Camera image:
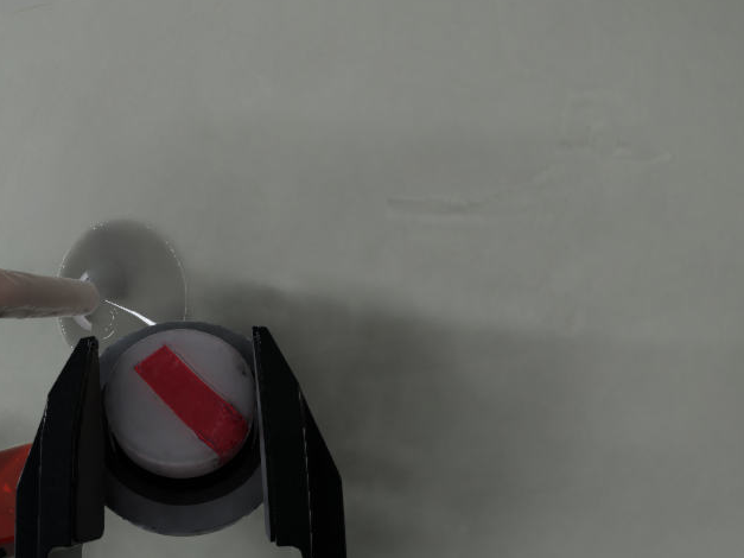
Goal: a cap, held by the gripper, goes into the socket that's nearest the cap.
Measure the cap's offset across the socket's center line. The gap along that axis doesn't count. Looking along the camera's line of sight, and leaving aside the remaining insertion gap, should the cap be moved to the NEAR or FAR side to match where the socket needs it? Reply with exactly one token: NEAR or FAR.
NEAR
